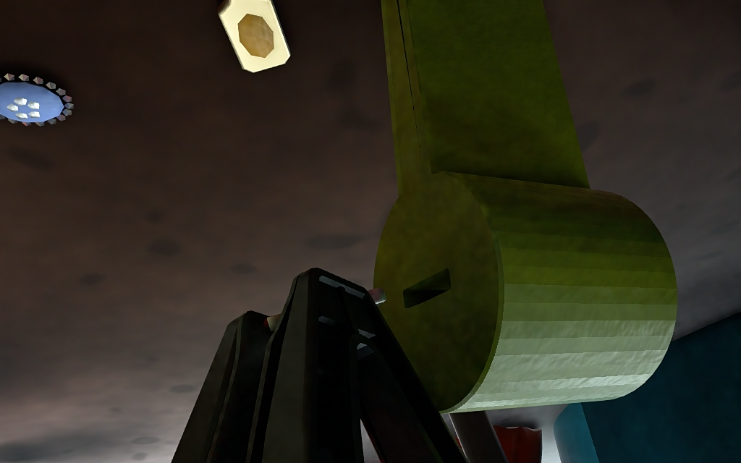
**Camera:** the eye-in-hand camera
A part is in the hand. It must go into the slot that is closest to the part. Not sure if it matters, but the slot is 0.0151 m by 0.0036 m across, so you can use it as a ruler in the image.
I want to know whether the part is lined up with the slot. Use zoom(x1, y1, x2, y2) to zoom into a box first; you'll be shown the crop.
zoom(220, 130, 520, 430)
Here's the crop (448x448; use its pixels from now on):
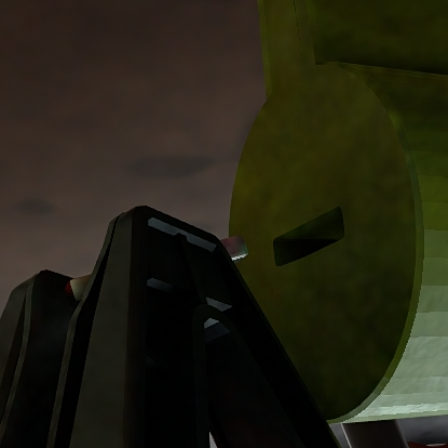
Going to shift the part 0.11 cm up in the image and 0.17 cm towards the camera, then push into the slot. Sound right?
No. Tilt the part's back end 14° up in the image, pivoting on its leading end. Roll it 6° clockwise, as seen from its back end. Then make that move, and slide it straight in.
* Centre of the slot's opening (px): (306, 239)
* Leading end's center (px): (242, 247)
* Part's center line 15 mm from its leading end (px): (115, 282)
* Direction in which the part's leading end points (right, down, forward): [0.88, -0.19, 0.43]
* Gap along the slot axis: 0.72 cm
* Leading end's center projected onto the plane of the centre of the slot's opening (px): (298, 248)
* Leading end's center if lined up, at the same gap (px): (249, 237)
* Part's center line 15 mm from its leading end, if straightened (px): (112, 245)
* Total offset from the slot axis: 0.20 cm
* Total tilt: 15°
